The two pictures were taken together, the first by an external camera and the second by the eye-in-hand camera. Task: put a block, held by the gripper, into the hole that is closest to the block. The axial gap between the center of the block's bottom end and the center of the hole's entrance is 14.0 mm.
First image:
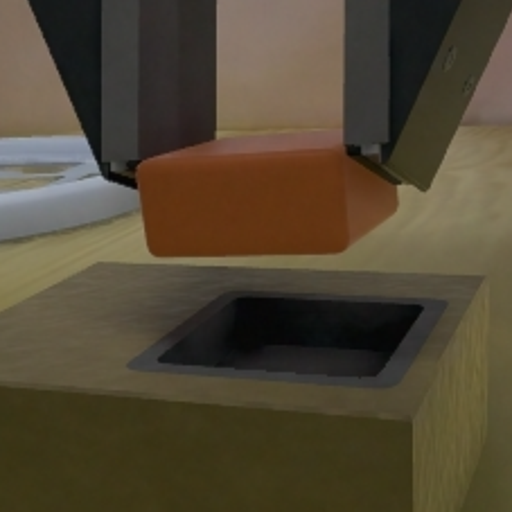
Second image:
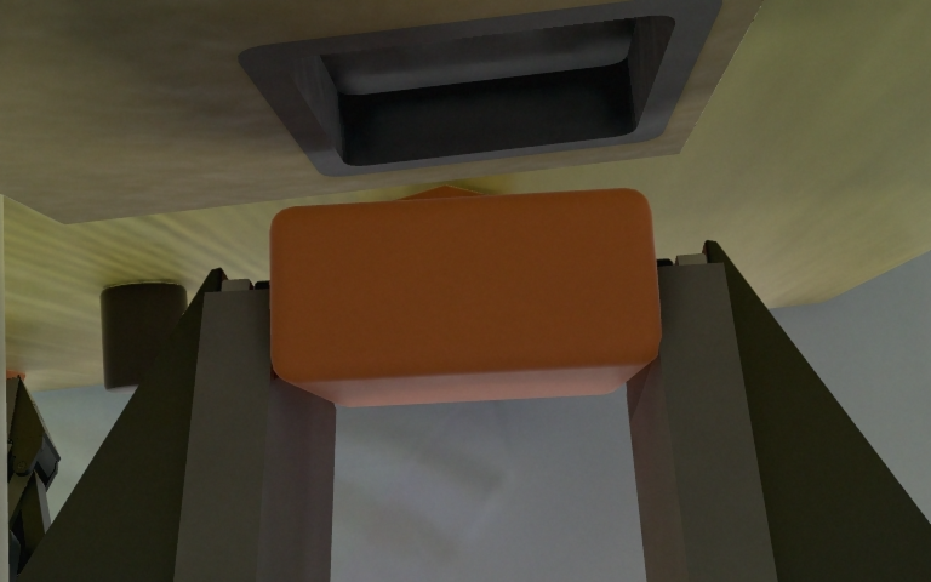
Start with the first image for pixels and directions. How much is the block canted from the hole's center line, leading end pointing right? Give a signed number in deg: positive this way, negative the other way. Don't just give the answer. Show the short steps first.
Leading end at [280, 237]
10 mm back along its center line: [273, 171]
If it were straight, that would be at [276, 172]
The difference has a component of 2.7 px left
At about 6.62 px/mm, that's 2.7 / 6.62 = 0.4 mm
Its tail end leans asin(0.4 / 10) = 2° that way, so its leading end points right
So: 2

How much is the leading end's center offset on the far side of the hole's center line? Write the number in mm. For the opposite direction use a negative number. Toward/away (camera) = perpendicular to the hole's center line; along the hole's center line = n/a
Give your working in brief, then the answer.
The first image: leading end at [280, 237], hole at [297, 331]
The second image: leading end at [464, 236], hole at [485, 103]
Let g be the gap along the axis, d the offset away from the first image's camera, and s the offset to the right in the first image
s ≈ -1.8 mm
In the first image it looks 14.8 mm out along the axis: 0.95 g + 0.32 d = 14.8
In the second image it looks 12.0 mm out along the axis: 0.94 g - 0.31 d - 0.11 s = 12.0
Solving: g = 14.1 mm, d = 4.5 mm
So: 4.5

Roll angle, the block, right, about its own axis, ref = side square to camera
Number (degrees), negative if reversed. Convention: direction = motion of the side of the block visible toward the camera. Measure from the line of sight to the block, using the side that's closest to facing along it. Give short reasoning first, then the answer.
Across its leading end, its midline runs from [190, 239] to [376, 234]
Square to the camera, that would run from [180, 247] to [379, 226]
So it's rolled about 22° left
So: -22

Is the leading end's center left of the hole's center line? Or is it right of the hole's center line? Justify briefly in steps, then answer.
Leading end at [280, 237], hole at [297, 331]
Gap along the axis ≈ 14.0 mm
Pushed straight in, it lands at [285, 323]
Its miss has a component of 11.8 px left
Scale that way ≈ 6.37 px/mm
Offset = 11.8 / 6.37 = 1.9 mm
So: Left

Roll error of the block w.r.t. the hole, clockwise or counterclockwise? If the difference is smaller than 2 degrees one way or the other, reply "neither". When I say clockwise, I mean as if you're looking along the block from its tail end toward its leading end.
neither

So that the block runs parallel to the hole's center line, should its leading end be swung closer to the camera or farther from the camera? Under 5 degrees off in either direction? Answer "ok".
ok

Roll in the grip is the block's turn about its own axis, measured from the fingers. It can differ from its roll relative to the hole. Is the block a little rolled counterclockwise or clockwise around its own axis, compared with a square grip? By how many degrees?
Clockwise, 1 degree
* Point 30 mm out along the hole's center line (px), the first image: [286, 135]
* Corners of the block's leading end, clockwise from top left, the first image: [144, 261], [229, 221], [401, 215], [346, 257]
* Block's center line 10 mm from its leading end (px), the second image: [469, 341]
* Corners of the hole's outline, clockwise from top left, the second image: [280, 59], [680, 12], [634, 134], [346, 168]
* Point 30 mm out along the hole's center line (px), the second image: [518, 403]
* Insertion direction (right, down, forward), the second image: [-0.10, -0.98, 0.16]
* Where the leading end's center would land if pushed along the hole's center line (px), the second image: [449, 94]

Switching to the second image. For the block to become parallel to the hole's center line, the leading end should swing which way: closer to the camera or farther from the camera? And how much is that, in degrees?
Closer, 2 degrees

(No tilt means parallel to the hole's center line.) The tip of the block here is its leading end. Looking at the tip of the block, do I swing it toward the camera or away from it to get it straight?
Toward
